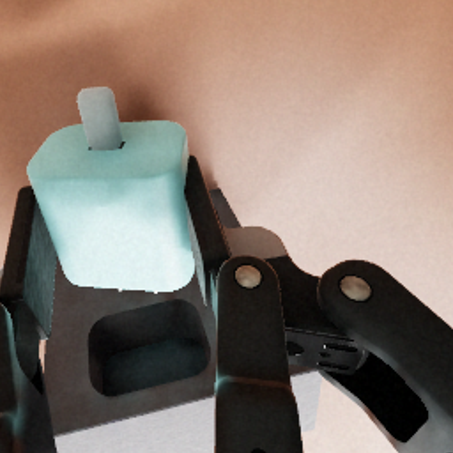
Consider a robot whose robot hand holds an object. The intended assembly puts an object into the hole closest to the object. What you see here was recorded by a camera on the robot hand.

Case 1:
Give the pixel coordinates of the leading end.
[139, 285]
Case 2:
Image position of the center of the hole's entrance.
[146, 343]
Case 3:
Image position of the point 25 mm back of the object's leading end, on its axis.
[127, 233]
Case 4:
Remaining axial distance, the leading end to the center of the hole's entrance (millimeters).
32 mm
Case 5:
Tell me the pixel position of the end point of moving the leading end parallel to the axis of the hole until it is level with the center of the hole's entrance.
[152, 339]
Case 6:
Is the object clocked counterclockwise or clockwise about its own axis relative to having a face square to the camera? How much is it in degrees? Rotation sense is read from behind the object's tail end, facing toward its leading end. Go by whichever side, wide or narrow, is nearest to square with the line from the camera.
Clockwise, 22 deg
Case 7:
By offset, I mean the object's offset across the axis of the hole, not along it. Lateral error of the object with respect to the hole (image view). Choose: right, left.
Right
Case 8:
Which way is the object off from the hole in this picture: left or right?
right
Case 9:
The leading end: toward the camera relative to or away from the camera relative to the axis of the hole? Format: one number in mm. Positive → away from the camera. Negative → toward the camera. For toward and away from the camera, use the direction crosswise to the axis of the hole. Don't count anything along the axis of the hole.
+1
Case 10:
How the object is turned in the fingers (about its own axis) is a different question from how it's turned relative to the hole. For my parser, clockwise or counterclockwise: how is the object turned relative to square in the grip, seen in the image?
clockwise
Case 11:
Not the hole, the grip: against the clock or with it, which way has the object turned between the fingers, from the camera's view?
with
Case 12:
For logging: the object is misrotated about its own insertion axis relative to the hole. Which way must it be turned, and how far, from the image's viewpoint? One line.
counterclockwise 21 degrees
